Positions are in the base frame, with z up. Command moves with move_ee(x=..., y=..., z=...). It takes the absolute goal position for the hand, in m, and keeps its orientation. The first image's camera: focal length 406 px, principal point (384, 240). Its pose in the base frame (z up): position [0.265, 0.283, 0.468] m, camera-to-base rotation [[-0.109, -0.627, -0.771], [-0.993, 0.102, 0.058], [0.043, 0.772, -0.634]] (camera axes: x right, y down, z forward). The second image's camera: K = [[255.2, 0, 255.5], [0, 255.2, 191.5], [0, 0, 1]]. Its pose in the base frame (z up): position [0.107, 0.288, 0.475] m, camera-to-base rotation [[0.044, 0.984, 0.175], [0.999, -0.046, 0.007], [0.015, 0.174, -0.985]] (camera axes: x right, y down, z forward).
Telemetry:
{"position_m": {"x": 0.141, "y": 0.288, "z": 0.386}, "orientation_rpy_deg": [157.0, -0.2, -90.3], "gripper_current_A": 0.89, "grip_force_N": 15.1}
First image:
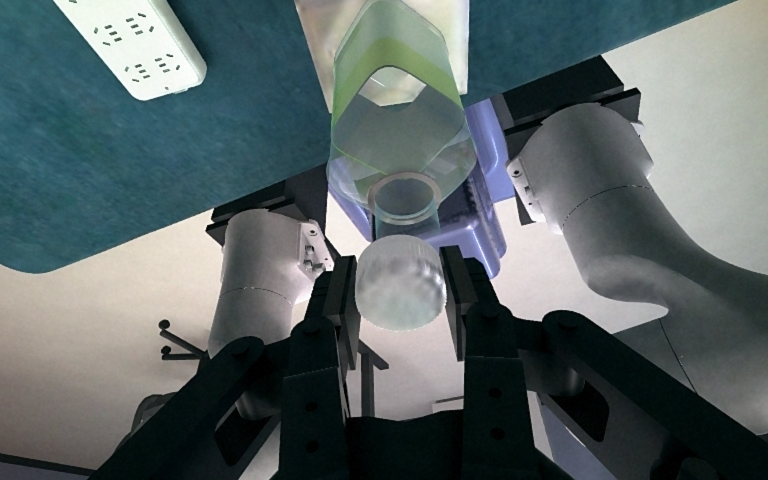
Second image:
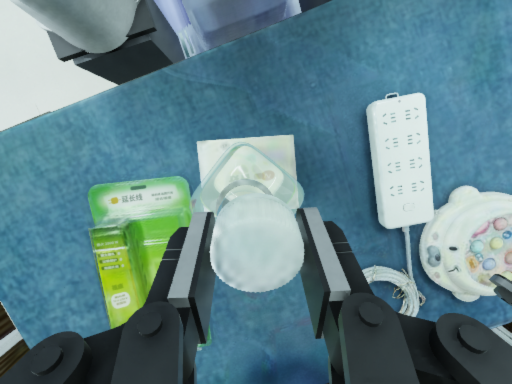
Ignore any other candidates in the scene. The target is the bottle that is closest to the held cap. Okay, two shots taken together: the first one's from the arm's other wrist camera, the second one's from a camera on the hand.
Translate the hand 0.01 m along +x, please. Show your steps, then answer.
Now at {"x": 0.141, "y": 0.288, "z": 0.386}
Move by {"x": 0.010, "y": 0.000, "z": 0.000}
x: 0.141 + 0.010 = 0.151
y: 0.288 + 0.000 = 0.288
z: 0.386 + 0.000 = 0.386
Final answer: move_ee(x=0.151, y=0.288, z=0.386)

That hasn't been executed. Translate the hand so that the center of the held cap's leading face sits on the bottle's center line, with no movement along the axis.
move_ee(x=0.141, y=0.283, z=0.386)
